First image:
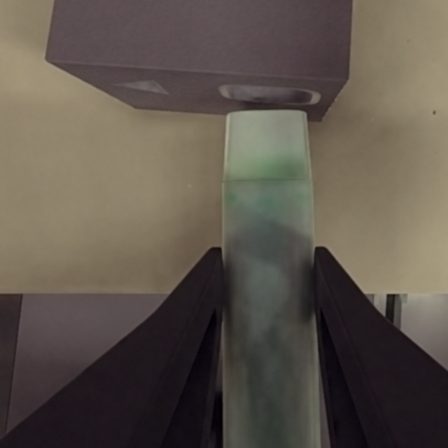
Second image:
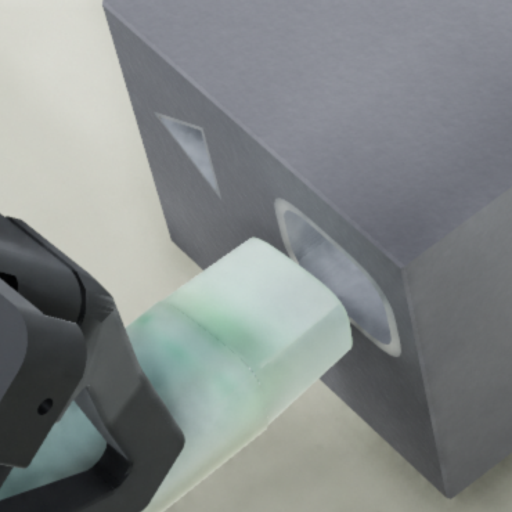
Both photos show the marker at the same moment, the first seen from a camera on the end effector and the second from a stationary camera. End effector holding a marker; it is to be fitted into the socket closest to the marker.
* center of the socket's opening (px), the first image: (269, 95)
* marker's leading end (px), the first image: (266, 116)
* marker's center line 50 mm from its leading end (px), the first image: (269, 287)
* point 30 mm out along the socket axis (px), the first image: (262, 190)
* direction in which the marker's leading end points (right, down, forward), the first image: [-0.02, -0.98, 0.20]
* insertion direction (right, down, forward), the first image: [0.08, -0.99, 0.14]
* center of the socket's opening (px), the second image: (337, 277)
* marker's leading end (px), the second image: (300, 293)
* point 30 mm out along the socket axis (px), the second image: (197, 380)
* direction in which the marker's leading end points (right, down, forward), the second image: [0.72, -0.58, 0.37]
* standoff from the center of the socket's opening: 7.3 mm
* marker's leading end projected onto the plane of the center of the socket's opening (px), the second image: (334, 268)
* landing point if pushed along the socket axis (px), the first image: (268, 93)
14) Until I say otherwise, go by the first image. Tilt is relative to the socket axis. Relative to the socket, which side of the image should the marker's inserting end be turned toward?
Right
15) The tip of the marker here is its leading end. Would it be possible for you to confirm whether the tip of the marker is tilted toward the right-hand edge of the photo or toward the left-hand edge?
It is tilted toward the left-hand edge.
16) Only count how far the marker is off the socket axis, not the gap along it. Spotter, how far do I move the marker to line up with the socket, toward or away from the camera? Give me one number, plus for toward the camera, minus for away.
-2.2 mm
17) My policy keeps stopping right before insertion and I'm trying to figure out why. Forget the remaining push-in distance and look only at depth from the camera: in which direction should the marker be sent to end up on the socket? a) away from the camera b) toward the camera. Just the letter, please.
a
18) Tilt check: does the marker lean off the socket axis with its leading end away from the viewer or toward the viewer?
away
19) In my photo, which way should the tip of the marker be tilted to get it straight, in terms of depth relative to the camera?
Toward the camera
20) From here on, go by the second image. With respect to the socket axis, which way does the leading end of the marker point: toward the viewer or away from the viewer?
away
